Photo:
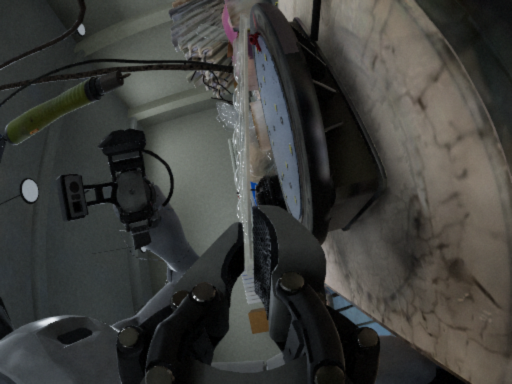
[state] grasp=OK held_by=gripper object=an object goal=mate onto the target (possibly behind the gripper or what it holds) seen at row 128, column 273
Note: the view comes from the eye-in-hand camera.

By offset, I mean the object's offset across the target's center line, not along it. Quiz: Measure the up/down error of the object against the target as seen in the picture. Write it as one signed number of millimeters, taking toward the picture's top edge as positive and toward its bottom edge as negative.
-8 mm

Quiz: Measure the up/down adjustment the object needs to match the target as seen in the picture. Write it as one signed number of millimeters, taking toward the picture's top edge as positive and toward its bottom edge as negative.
+8 mm

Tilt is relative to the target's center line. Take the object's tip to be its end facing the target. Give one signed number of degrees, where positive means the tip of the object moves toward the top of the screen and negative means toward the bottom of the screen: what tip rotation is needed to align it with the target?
11

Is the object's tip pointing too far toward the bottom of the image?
Yes
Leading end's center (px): (249, 143)
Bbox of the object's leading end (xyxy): [247, 12, 252, 274]
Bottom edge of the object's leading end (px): (252, 258)
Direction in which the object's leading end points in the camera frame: [1.00, -0.02, 0.02]
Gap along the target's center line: 23 mm
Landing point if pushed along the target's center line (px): (277, 137)
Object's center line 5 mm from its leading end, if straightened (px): (243, 144)
